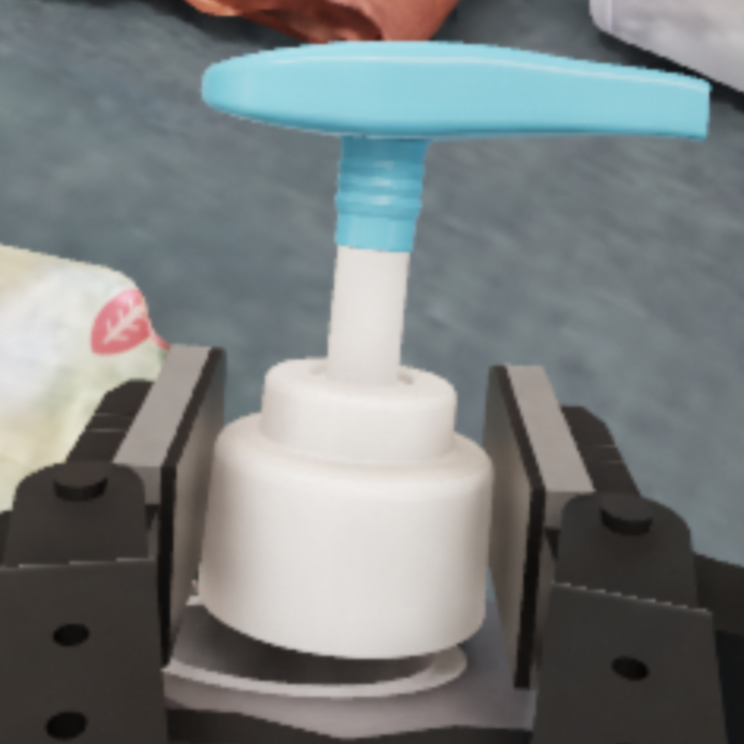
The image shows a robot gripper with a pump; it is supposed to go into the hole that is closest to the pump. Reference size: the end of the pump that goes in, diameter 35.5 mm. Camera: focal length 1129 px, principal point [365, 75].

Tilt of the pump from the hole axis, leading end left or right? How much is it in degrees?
Right, 0.1 degrees
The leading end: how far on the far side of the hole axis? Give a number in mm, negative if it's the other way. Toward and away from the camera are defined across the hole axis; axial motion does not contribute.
+0.4
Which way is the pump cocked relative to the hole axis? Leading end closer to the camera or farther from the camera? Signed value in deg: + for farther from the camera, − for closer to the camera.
+8.6
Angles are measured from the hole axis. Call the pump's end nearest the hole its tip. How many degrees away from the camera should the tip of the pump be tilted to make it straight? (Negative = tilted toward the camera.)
-8.6°
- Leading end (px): [340, 594]
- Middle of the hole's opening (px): [287, 638]
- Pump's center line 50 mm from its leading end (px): [378, 192]
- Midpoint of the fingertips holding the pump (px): [352, 444]
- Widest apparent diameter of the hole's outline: 298 px
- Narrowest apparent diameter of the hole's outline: 79 px
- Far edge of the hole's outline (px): [293, 604]
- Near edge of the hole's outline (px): [279, 683]
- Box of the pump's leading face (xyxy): [198, 544, 482, 658]
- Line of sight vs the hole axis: 76.3 degrees
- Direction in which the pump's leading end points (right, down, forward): [-0.10, 0.99, -0.08]
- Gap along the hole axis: 5.5 mm
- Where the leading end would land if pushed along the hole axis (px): [336, 642]
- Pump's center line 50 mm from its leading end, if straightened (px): [378, 195]
